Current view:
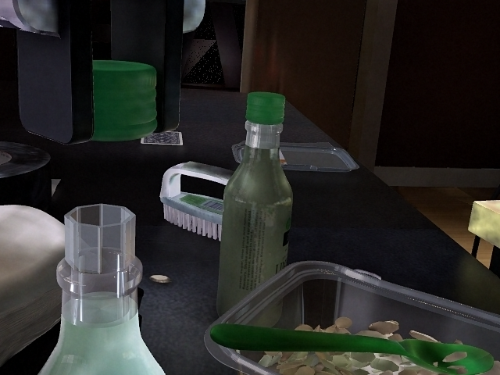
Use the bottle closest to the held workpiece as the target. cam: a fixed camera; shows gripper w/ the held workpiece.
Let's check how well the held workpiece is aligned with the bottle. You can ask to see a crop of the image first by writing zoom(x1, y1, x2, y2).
zoom(0, 10, 310, 320)
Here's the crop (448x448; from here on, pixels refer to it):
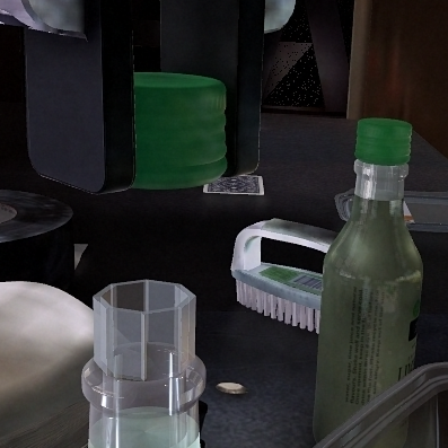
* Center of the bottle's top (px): (144, 296)
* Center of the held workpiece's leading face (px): (158, 175)
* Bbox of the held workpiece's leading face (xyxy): [88, 162, 225, 191]
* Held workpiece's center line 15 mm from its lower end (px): (157, 95)
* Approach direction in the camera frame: [-0.07, 0.95, 0.30]
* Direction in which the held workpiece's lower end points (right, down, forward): [-0.06, 0.95, 0.30]
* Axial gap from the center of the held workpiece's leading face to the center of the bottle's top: 26.7 mm
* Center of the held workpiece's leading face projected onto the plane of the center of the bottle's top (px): (157, 308)
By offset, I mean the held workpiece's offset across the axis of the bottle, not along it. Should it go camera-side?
No.
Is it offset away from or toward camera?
Toward
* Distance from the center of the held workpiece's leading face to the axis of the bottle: 7.6 mm
